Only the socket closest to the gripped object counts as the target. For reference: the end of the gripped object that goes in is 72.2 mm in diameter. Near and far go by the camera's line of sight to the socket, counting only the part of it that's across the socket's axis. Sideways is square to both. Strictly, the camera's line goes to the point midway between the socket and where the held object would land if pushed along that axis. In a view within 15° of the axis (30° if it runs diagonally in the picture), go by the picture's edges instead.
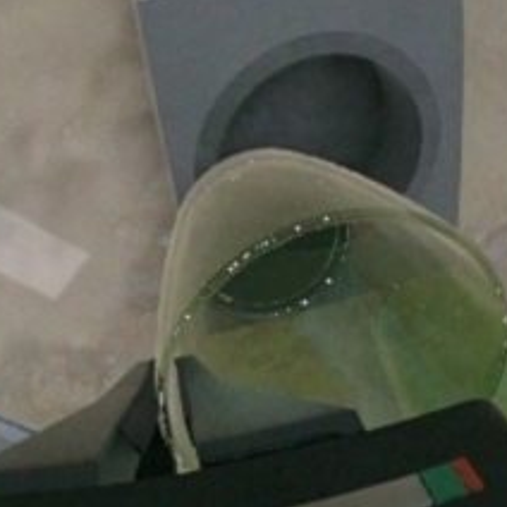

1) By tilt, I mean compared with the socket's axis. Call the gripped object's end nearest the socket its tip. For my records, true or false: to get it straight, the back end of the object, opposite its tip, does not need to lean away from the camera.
False
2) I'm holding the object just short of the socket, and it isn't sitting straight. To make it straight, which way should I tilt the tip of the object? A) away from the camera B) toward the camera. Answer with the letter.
B
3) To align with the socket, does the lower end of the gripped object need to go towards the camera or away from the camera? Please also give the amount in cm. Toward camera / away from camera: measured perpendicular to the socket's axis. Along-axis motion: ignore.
0.60 cm towards
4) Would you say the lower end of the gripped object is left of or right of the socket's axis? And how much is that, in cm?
3.19 cm left
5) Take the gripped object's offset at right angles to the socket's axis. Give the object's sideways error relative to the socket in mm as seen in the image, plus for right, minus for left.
-31.9 mm
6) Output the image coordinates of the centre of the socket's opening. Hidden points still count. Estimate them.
[324, 159]
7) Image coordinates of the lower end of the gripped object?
[263, 235]
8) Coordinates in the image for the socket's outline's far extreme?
[364, 232]
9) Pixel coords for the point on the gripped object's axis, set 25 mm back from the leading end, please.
[280, 265]
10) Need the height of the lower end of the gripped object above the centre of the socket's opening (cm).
1.17
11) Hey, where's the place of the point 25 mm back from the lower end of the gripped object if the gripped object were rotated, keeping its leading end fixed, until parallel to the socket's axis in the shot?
[284, 278]
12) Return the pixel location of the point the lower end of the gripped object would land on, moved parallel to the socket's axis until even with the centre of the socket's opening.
[255, 218]
